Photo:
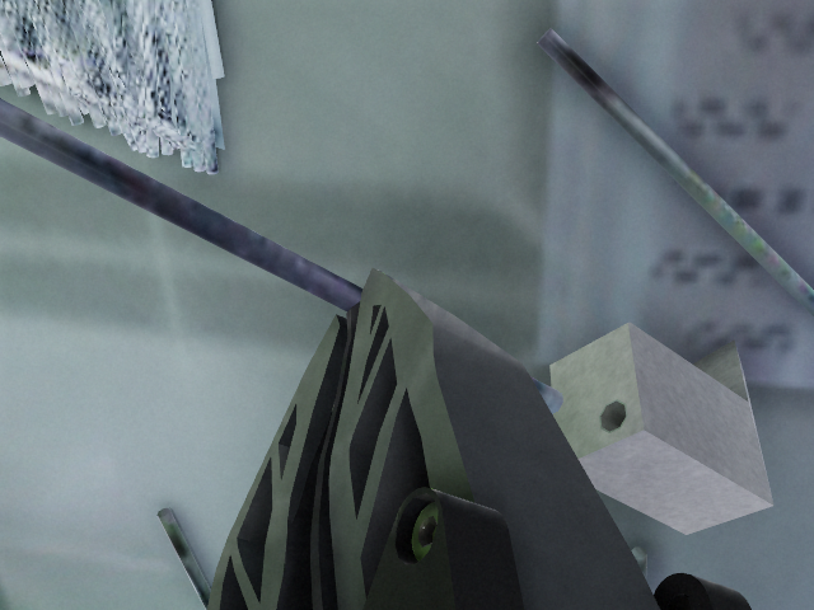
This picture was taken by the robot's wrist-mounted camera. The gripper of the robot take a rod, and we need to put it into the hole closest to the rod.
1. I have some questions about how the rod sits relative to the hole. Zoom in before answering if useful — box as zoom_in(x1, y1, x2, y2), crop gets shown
zoom_in(520, 390, 660, 530)
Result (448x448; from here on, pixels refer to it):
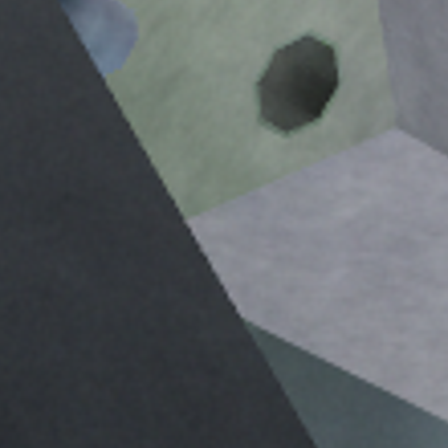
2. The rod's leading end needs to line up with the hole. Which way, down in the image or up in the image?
Up
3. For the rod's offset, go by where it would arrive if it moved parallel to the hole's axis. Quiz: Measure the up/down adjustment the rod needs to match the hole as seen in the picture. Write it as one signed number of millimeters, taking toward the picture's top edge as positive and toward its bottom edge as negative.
+3.3 mm
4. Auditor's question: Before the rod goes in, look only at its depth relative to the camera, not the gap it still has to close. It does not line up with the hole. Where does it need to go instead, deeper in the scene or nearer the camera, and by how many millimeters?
Deeper in the scene, 2.3 mm
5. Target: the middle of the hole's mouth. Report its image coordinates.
[297, 83]
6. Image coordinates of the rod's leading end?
[109, 40]
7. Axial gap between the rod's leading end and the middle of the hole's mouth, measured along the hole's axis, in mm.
16.6 mm
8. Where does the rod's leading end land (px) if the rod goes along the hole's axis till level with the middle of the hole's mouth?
[294, 144]
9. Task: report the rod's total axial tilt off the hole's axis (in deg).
4
